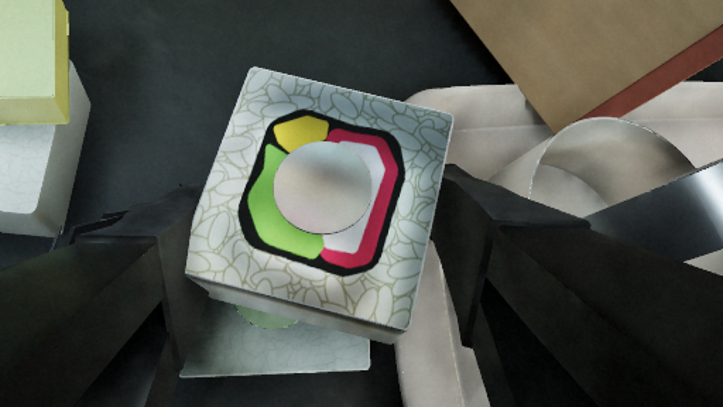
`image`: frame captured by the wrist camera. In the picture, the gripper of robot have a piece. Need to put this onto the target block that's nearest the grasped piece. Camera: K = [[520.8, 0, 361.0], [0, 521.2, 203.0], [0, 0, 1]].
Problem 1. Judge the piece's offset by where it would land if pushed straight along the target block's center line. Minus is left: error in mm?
8.1 mm
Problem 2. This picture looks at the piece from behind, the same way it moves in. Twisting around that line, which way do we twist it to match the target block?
Counterclockwise.
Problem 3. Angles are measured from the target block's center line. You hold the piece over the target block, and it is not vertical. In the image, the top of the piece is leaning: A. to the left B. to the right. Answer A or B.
A
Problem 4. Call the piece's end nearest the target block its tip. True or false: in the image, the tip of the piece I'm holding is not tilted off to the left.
True
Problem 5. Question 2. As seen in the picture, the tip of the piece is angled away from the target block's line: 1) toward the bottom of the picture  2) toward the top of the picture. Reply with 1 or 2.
1
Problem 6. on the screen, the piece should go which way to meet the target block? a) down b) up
a
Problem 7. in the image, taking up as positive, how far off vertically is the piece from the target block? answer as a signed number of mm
+9.5 mm
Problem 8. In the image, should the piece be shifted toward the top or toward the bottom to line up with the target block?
Toward the bottom
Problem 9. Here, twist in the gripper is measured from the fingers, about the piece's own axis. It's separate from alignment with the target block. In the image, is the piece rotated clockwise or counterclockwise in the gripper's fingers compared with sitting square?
clockwise
